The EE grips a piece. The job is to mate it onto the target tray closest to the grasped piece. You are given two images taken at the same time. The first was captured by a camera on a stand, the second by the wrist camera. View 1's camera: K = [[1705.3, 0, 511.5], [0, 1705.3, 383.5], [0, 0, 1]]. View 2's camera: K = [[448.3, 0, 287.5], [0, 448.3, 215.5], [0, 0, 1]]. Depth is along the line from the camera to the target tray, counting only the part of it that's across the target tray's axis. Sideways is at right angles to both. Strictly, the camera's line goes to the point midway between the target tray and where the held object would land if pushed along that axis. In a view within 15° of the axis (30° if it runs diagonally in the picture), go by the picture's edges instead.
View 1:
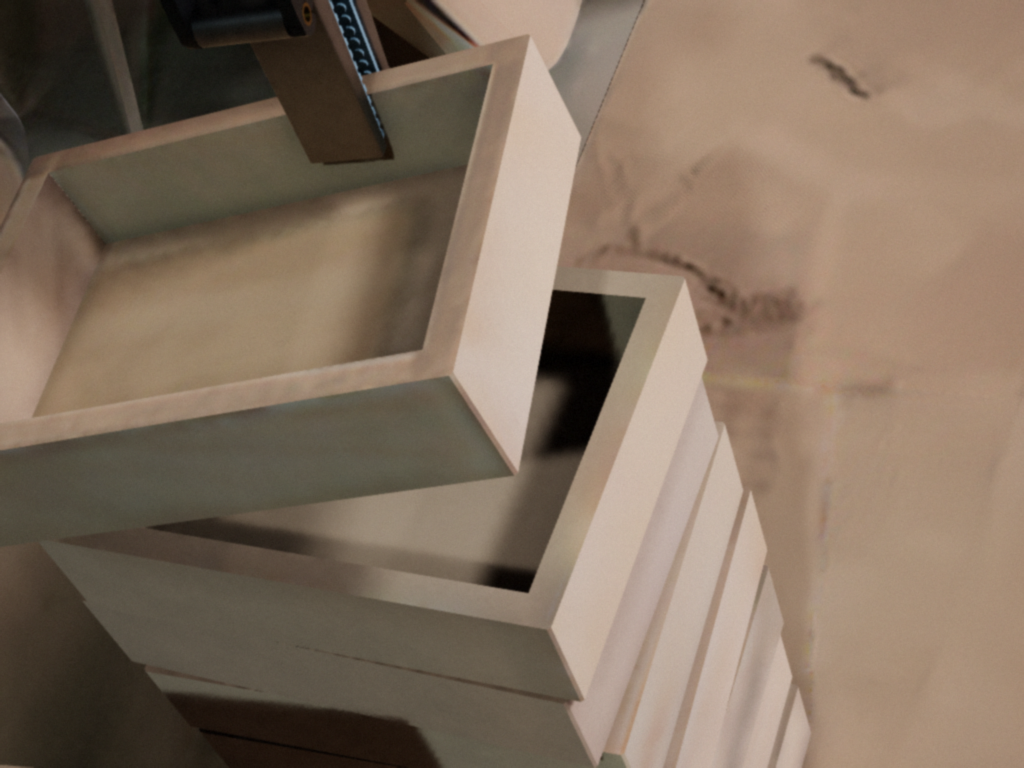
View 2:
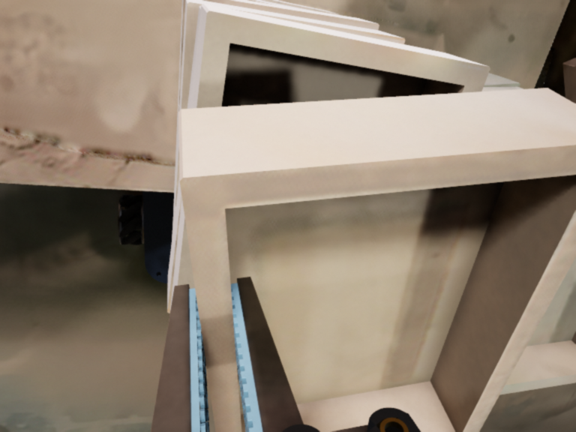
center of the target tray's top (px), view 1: (358, 407)
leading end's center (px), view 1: (279, 342)
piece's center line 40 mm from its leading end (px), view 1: (210, 249)
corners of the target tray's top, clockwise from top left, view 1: (212, 237), (687, 275), (550, 631), (31, 538)
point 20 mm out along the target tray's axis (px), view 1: (337, 366)
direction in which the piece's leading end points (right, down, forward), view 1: [0.39, 0.63, 0.67]
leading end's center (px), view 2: (348, 285)
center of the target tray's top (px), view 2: (316, 224)
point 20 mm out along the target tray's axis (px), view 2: (327, 245)
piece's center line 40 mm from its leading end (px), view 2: (380, 361)
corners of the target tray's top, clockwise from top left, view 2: (206, 8), (492, 66), (381, 353), (169, 357)
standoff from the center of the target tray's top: 37.8 mm
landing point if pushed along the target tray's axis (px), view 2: (324, 241)
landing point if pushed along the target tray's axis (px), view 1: (323, 421)

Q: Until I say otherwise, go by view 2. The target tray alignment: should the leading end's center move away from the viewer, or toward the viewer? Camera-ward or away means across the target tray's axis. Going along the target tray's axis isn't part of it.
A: toward

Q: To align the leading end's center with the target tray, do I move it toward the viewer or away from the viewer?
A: toward

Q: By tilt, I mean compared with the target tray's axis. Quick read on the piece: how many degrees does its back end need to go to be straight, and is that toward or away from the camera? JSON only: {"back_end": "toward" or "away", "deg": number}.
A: {"back_end": "toward", "deg": 7}

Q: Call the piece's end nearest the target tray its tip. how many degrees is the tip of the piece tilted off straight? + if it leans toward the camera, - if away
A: +7°

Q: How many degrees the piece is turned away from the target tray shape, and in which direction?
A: 12° counterclockwise

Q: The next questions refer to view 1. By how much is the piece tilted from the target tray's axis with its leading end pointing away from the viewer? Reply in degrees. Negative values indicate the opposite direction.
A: -5

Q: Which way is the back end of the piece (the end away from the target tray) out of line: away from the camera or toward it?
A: Away from the camera
